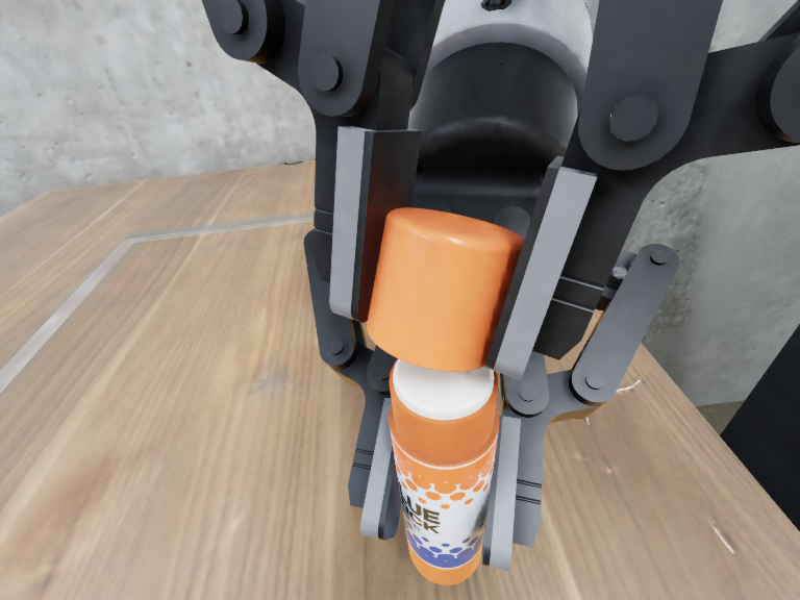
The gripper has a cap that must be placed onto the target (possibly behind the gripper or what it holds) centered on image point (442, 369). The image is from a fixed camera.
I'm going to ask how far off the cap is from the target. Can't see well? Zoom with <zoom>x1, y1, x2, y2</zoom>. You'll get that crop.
<zoom>290, 170, 600, 480</zoom>
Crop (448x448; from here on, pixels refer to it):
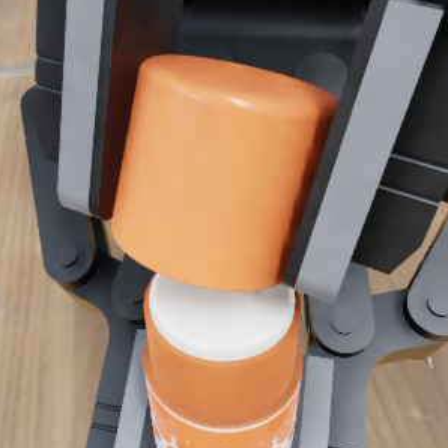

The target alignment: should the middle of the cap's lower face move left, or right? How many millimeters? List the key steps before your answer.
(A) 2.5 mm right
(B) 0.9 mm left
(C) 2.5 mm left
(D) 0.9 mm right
Leading end at (202, 240), target at (220, 288)
Gap along the axis ≈ 9.5 mm
Pushed straight on, it lands at (204, 284)
Its miss has a component of 15.7 px left
Scale that way ≈ 6.37 px/mm
Offset = 15.7 / 6.37 = 2.5 mm
So: A

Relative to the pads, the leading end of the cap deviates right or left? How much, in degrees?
0°

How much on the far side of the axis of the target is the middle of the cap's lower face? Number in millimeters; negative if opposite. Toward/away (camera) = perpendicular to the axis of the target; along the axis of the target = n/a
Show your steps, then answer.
Leading end at (202, 240), target at (220, 288)
Gap along the axis ≈ 9.5 mm
Pushed straight on, it lands at (204, 284)
Its miss has a component of 4.6 px away from the camera
Scale that way ≈ 4.76 px/mm
Offset = 4.6 / 4.76 = 1.0 mm
So: 1.0

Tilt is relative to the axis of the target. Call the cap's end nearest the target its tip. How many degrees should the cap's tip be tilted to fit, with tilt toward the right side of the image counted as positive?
15°

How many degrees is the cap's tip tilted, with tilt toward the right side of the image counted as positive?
-15°

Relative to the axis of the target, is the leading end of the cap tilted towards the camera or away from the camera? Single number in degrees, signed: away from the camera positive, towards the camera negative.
-17
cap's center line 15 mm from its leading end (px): (225, 145)
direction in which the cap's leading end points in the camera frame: [-0.19, 0.91, 0.36]
